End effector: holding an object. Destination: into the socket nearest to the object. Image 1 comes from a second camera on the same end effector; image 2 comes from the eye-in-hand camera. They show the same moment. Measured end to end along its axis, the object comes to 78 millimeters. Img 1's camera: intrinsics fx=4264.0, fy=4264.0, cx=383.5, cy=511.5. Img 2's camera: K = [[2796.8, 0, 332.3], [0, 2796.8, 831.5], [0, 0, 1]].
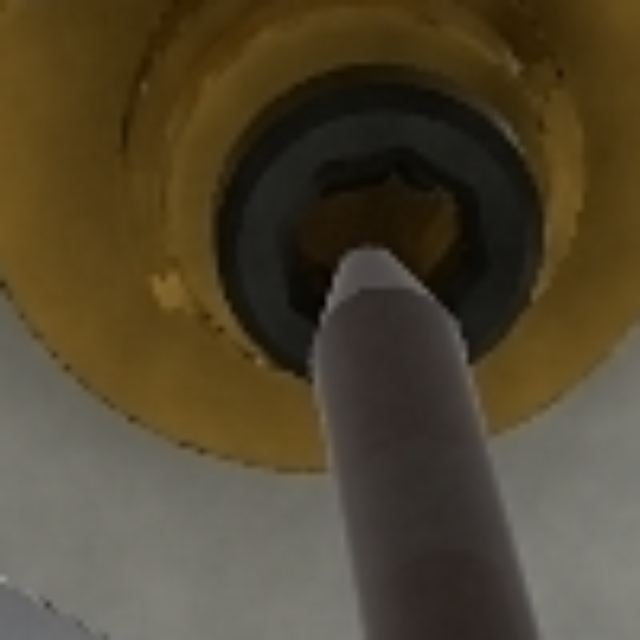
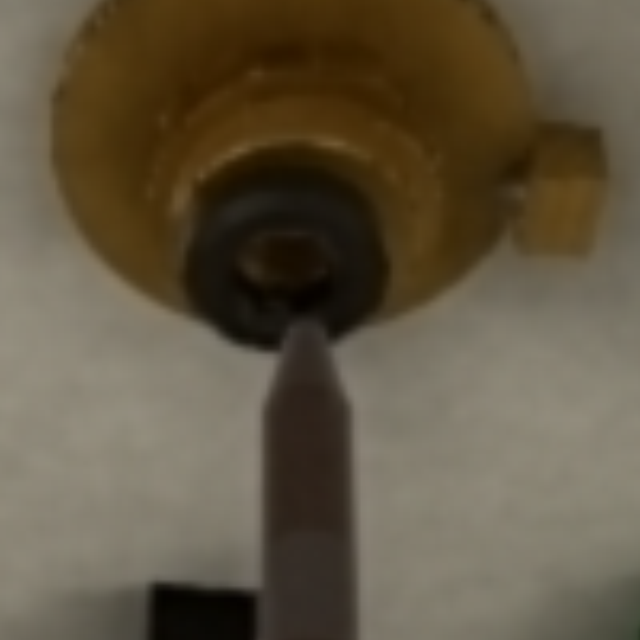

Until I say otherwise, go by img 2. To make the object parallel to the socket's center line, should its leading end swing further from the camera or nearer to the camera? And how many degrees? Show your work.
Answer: If it were straight, the object would be seen about 40° from end-on
It's seen about 38° from end-on
Its back end leans 40 - 38 = 2° nearer to the camera, so its leading end points further from the camera
Answer: nearer, 2 degrees
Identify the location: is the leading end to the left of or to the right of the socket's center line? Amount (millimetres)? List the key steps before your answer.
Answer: Leading end at (306, 335), socket at (286, 283)
Gap along the axis ≈ 6.5 mm
Pushed straight in, it lands at (304, 286)
Its miss has a component of 17.7 px to the right
Scale that way ≈ 11.58 px/mm
Offset = 17.7 / 11.58 = 1.5 mm
Answer: right, 1.5 mm
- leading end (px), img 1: (368, 275)
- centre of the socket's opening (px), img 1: (381, 248)
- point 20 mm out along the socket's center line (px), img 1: (418, 385)
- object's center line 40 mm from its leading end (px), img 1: (446, 616)
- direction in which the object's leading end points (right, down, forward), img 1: [-0.09, -0.43, 0.90]
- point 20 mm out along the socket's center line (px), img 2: (290, 441)
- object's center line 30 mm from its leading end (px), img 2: (308, 578)
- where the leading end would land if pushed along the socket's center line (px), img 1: (358, 233)
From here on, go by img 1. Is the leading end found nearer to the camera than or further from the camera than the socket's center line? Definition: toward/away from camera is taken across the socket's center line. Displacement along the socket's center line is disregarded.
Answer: nearer
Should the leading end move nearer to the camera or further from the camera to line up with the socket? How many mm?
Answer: further, 1.2 mm
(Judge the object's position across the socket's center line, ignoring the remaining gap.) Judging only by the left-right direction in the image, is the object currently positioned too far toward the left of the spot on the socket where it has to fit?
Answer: Yes
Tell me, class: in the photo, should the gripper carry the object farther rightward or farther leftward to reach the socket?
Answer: It should carry it farther rightward.
